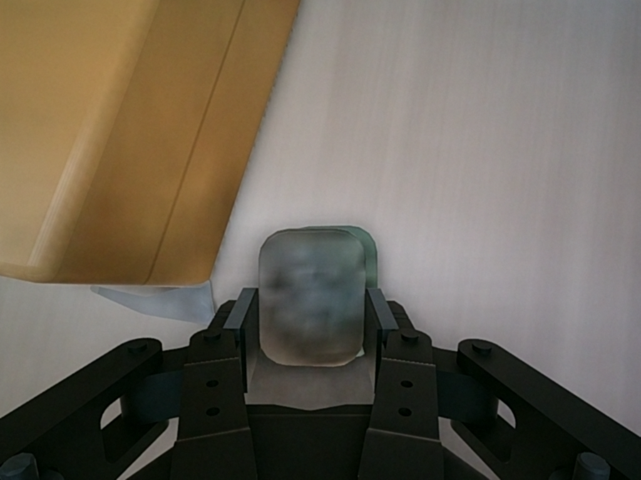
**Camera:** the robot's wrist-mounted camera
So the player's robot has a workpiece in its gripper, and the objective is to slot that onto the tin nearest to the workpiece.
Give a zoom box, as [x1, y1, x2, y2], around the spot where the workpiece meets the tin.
[170, 120, 440, 390]
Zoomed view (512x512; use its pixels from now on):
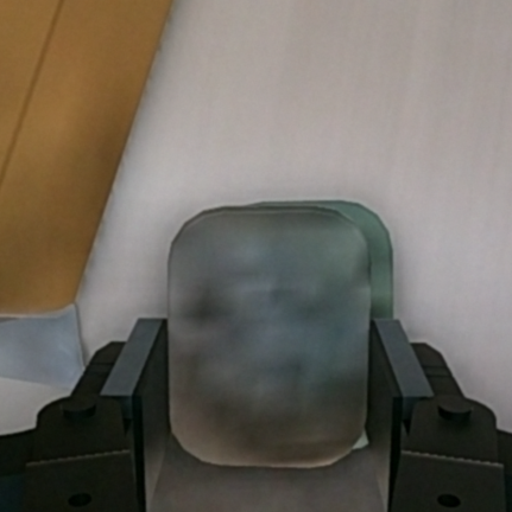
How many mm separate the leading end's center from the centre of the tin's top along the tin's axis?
Unclear when looking along the axis: probably 2 to 19 mm. A look from the side would settle it.
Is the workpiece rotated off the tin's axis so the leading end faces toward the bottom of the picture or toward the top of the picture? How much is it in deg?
Up, 19°
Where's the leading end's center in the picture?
(268, 335)
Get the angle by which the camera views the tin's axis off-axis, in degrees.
2°
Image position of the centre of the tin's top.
(302, 322)
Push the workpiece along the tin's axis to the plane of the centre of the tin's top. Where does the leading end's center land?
(268, 335)
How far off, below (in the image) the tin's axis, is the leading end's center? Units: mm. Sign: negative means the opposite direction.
+2.6
